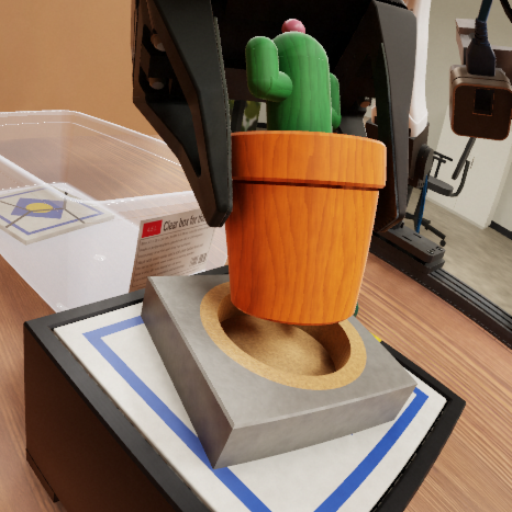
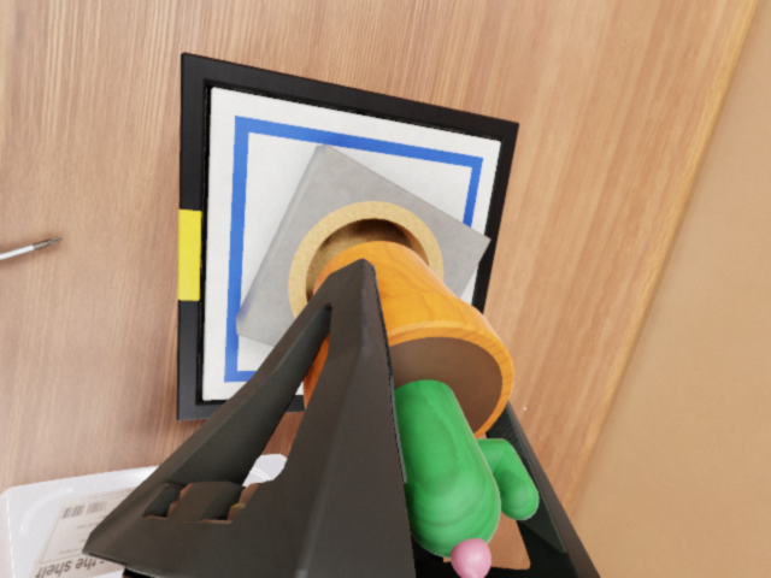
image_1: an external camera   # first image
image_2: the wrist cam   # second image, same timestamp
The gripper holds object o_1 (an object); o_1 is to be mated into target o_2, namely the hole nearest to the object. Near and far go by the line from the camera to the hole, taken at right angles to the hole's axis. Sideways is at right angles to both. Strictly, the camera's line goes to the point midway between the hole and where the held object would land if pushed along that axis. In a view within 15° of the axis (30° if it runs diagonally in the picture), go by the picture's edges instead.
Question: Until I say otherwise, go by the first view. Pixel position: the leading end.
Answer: (292, 305)
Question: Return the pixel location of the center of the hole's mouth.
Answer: (286, 326)
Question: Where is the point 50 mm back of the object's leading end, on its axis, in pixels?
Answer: (299, 157)
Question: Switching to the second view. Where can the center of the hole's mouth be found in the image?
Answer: (370, 283)
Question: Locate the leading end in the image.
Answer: (372, 292)
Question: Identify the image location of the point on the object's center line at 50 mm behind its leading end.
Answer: (409, 392)
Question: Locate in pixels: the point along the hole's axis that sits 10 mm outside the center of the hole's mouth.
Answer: (379, 291)
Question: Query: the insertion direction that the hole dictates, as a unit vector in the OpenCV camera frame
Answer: [-0.35, -0.27, 0.90]
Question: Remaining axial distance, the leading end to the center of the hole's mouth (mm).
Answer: 8 mm
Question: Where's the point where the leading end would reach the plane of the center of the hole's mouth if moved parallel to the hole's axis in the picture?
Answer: (366, 287)
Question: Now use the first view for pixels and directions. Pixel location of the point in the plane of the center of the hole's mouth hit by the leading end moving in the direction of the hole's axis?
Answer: (285, 323)
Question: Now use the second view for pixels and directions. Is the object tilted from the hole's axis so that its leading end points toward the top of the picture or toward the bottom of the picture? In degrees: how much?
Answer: up, 17°
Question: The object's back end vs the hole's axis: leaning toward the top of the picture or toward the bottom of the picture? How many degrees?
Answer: down, 17°
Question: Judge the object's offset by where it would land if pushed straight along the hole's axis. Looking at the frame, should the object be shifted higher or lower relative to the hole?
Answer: Higher
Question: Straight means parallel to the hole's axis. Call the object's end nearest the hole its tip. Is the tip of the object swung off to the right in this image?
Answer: Yes.
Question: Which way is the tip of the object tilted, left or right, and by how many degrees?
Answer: Right, 6 degrees
